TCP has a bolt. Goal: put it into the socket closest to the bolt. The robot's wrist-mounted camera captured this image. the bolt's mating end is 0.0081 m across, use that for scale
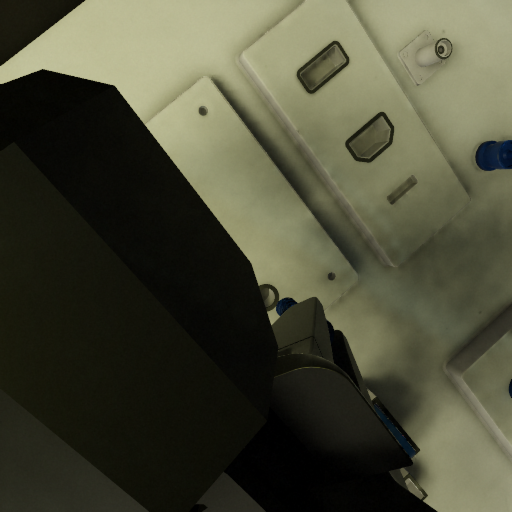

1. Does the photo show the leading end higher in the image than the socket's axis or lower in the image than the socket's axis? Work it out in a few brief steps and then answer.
Leading end at (285, 306), socket at (265, 298)
Gap along the axis ≈ 28.5 mm
Pushed straight in, it lands at (266, 289)
Its miss has a component of 8.5 px toward the top of the picture
Scale that way ≈ 2.23 px/mm
Offset = 8.5 / 2.23 = 3.8 mm
Final answer: higher
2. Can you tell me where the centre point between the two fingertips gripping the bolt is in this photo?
(312, 319)
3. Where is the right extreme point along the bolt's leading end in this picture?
(295, 305)
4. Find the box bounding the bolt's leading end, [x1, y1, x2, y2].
[275, 296, 295, 316]
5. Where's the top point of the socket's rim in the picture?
(265, 288)
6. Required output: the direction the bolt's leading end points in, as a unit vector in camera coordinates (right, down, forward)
[-0.30, -0.24, 0.92]
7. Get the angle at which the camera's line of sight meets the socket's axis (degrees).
21°
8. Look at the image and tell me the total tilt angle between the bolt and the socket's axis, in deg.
6°
